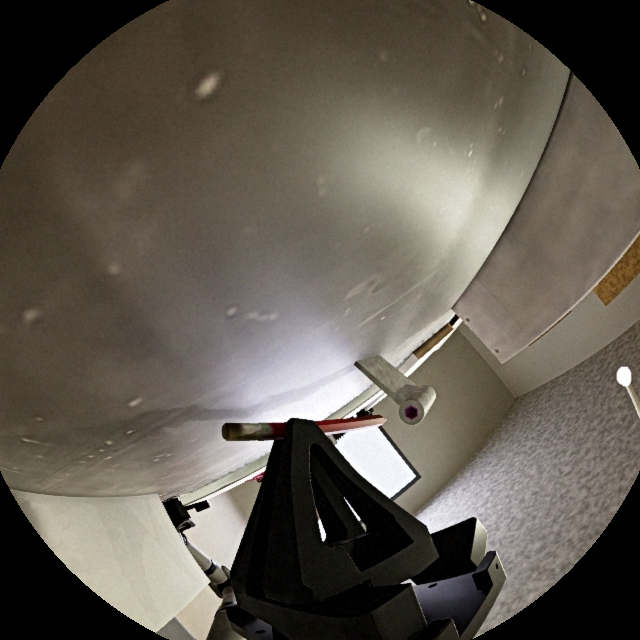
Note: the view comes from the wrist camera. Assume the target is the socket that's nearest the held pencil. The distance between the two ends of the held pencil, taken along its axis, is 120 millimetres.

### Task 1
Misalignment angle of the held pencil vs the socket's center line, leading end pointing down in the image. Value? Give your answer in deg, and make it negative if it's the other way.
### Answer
12.4
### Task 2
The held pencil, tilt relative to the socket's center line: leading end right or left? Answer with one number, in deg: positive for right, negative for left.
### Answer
11.2
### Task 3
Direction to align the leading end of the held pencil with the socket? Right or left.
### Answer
right
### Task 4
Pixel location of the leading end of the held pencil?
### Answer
[386, 419]
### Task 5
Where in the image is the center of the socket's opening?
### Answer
[411, 412]
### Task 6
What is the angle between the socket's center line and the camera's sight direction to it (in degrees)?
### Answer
23.9
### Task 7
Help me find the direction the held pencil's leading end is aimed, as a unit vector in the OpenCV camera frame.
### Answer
[0.72, 0.23, 0.65]
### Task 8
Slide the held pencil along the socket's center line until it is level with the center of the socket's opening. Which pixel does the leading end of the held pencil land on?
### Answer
[395, 410]
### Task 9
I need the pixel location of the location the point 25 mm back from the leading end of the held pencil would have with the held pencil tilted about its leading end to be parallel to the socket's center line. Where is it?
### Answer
[372, 431]
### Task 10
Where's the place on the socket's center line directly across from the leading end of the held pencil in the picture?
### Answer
[404, 421]
